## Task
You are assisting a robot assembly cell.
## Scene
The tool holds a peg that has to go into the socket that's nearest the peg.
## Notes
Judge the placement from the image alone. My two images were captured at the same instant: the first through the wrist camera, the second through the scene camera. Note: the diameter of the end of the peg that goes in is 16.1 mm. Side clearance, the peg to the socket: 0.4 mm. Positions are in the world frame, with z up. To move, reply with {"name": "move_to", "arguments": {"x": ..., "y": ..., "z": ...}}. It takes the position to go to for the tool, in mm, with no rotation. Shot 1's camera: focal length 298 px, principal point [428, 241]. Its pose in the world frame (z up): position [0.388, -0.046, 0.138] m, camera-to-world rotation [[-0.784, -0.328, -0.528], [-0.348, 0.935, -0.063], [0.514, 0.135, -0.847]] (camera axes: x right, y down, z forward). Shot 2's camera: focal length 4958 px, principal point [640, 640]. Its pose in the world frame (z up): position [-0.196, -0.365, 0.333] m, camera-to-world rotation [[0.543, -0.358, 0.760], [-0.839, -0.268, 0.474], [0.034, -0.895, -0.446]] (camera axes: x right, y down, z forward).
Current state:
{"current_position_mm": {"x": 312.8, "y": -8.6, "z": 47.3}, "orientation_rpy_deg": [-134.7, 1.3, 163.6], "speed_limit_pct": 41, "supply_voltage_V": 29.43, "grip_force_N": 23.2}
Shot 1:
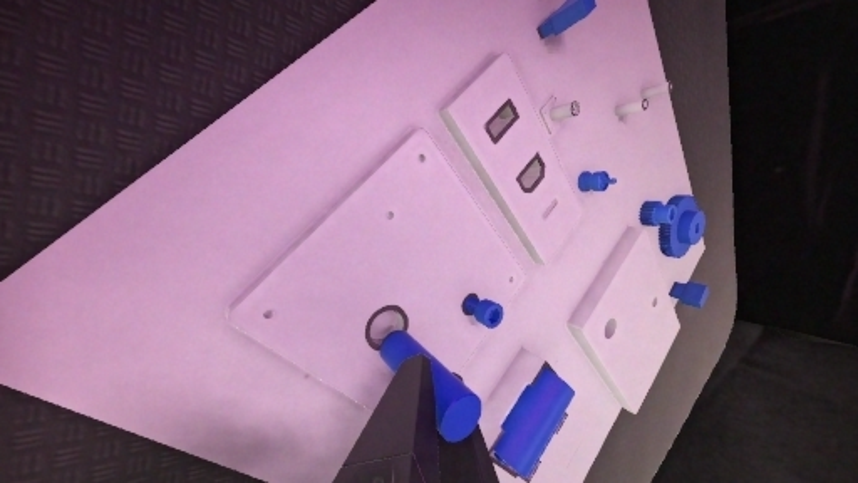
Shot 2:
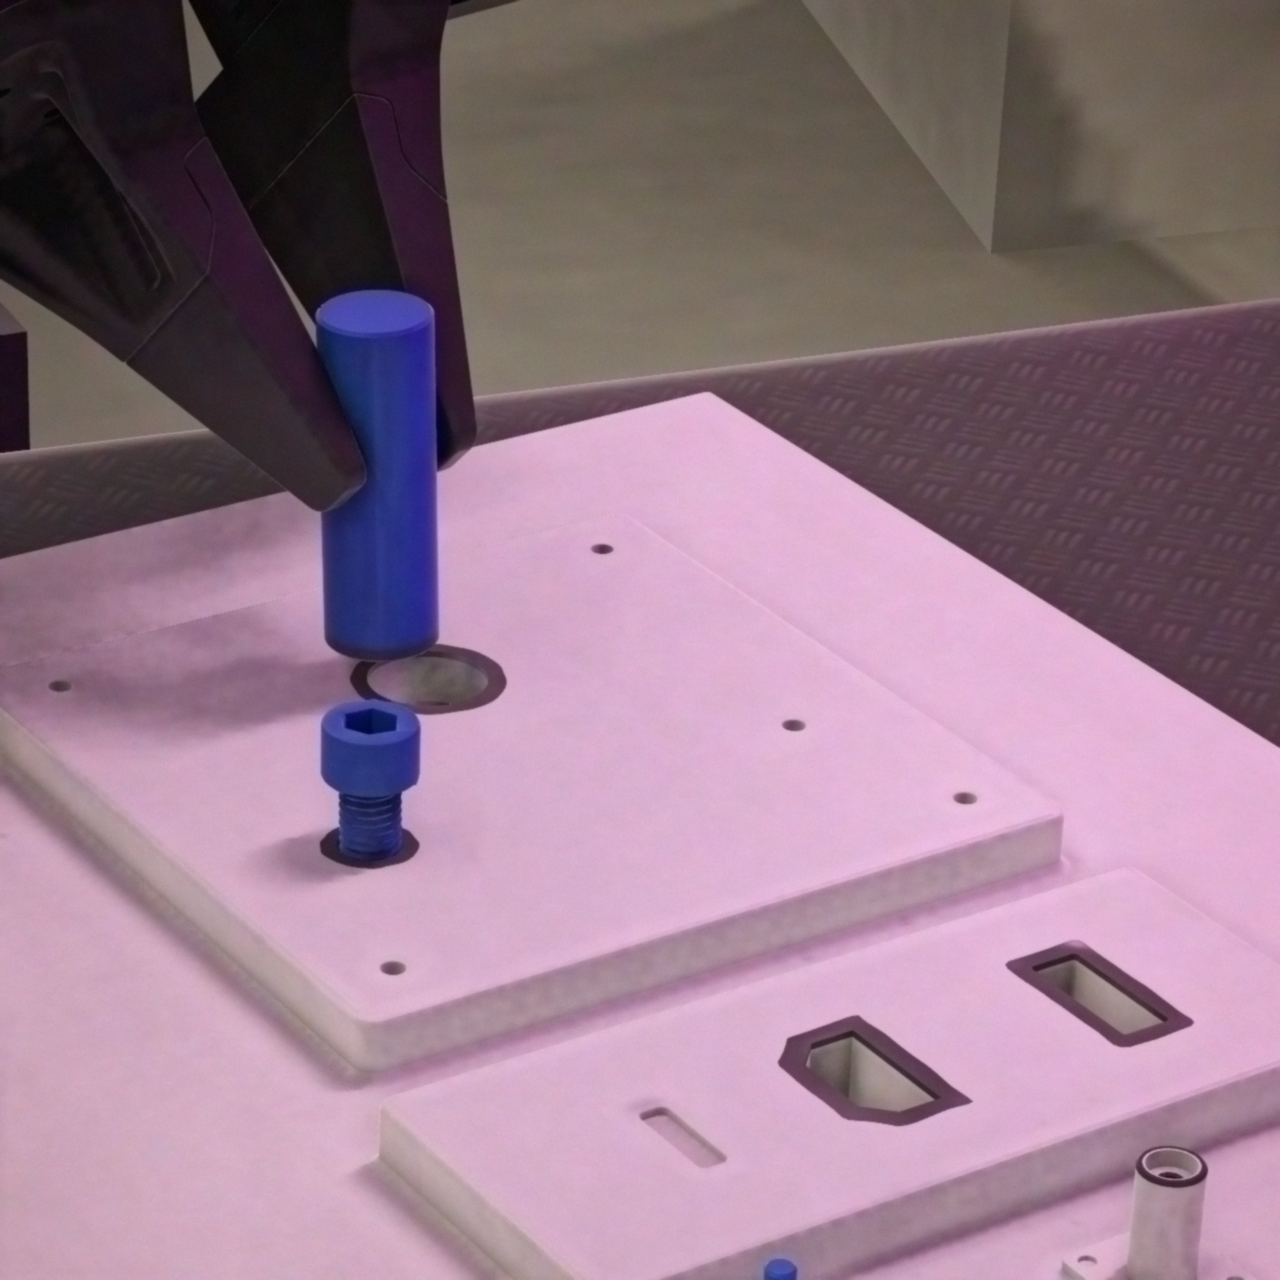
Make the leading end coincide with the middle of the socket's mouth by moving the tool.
{"name": "move_to", "arguments": {"x": 316.4, "y": -14.0, "z": 41.1}}

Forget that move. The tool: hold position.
{"name": "move_to", "arguments": {"x": 312.8, "y": -8.6, "z": 47.3}}

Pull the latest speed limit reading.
41%
